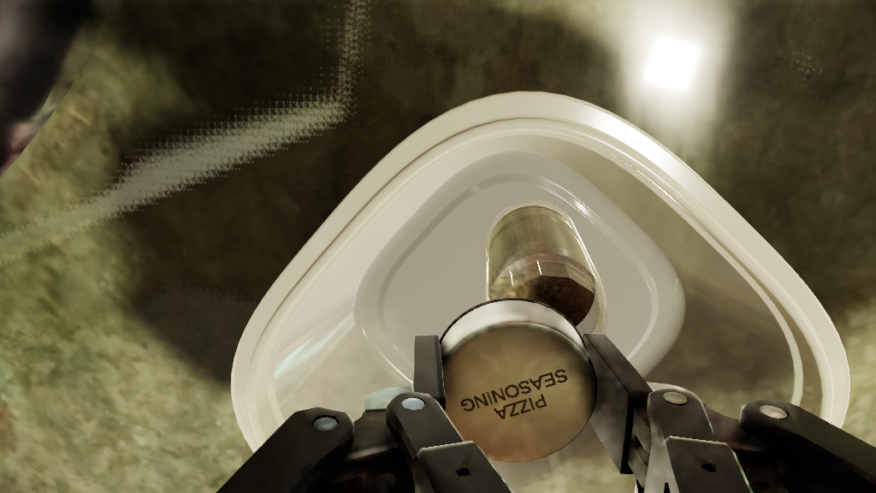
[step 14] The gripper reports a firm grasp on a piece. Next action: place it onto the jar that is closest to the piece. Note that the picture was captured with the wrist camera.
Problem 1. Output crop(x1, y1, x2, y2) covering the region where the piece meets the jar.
crop(320, 153, 660, 493)
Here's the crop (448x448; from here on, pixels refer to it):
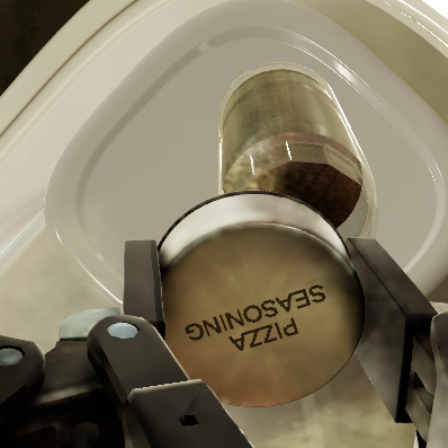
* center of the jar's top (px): (301, 226)
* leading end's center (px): (250, 282)
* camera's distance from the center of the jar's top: 18.7 cm
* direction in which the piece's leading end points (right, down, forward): [0.01, -0.31, 0.95]
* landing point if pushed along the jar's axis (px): (247, 234)

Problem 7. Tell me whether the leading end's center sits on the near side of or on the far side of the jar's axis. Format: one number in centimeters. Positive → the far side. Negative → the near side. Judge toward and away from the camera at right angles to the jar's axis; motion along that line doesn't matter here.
0.05

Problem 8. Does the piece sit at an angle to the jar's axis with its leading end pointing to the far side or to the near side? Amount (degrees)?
far side, 1 degree

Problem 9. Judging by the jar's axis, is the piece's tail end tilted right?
yes

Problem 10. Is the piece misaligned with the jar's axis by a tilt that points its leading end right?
no
